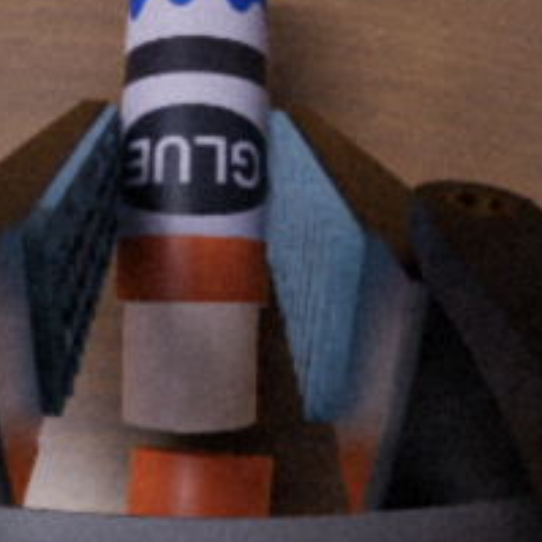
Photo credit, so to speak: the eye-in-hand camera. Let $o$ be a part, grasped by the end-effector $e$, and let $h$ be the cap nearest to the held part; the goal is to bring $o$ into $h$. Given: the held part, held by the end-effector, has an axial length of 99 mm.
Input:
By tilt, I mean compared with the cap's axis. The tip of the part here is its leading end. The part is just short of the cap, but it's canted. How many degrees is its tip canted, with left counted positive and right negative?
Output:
-4°

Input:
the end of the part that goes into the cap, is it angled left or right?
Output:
right

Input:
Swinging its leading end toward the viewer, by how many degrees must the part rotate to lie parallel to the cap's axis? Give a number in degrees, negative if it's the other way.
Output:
12

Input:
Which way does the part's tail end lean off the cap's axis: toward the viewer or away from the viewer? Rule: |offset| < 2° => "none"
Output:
Toward
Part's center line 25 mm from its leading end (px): (191,275)
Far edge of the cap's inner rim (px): (201,451)
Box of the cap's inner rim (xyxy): [140, 446, 265, 458]
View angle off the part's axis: 79°
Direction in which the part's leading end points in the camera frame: [-0.02, 0.99, -0.13]
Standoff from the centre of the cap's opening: 6 mm
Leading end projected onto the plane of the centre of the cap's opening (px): (185,453)
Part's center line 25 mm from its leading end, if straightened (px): (201,279)
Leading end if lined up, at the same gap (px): (205,421)
